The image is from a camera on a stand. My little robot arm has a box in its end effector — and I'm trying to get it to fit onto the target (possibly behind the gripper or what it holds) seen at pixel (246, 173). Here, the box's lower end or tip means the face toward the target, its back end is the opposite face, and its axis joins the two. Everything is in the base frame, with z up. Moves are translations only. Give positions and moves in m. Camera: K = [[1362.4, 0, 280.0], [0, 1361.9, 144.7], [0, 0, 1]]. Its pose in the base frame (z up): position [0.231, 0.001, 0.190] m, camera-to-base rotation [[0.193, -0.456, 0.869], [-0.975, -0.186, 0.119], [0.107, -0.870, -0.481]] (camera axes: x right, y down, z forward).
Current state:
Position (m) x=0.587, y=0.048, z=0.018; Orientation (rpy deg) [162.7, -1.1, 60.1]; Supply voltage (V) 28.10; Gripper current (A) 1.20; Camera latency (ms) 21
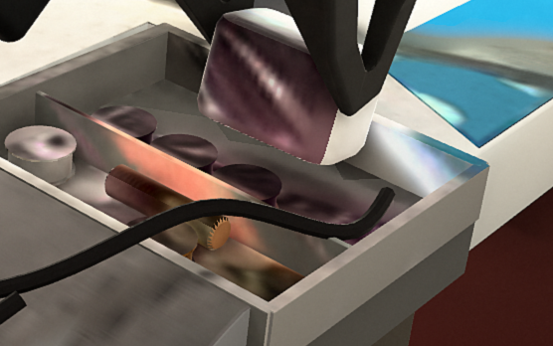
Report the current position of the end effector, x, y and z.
x=0.587, y=0.048, z=0.018

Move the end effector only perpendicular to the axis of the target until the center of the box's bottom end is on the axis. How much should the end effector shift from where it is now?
x=-0.001, y=0.008, z=0.000
